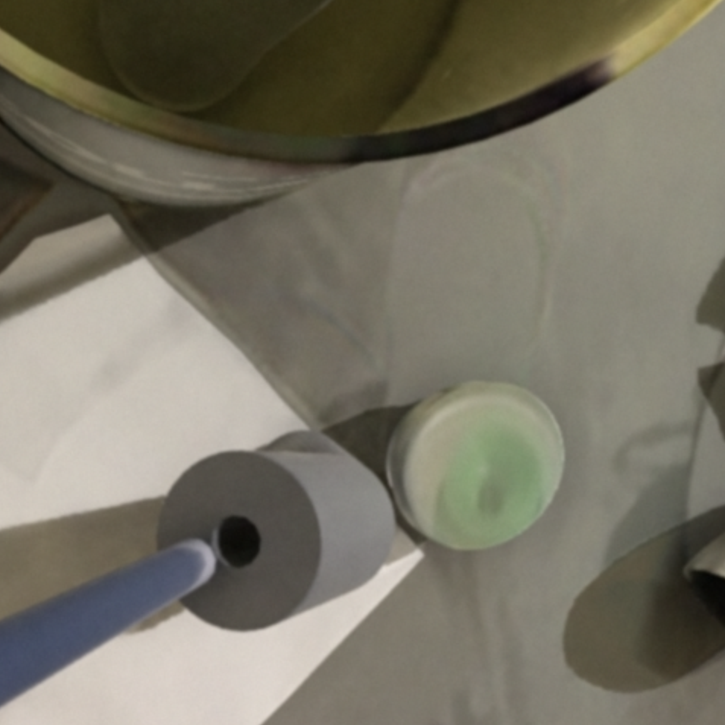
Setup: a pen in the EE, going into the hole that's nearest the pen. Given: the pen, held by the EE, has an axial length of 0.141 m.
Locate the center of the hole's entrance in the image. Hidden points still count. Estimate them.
[236, 541]

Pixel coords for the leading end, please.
[193, 561]

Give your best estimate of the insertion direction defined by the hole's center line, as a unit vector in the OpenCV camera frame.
[0.36, -0.06, 0.93]

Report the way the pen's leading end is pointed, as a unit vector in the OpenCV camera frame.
[0.22, -0.12, 0.97]

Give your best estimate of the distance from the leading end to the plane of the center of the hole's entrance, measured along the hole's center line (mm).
1.6 mm

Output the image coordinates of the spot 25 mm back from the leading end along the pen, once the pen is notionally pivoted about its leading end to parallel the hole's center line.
[127, 575]

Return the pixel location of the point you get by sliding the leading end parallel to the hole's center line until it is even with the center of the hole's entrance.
[197, 560]

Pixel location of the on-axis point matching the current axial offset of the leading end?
[232, 542]

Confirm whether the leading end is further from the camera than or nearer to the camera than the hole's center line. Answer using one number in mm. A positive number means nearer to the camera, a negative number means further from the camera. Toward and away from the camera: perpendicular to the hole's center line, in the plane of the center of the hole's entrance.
-8.3

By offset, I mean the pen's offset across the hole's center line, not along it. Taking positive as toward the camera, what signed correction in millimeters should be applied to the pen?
+8.3 mm

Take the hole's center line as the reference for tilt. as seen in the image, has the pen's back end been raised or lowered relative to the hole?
it's been lowered.

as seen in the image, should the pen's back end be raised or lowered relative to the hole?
it should be raised.

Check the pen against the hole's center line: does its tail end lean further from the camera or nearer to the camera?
Nearer

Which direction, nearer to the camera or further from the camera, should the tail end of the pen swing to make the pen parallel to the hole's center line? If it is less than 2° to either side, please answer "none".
Further
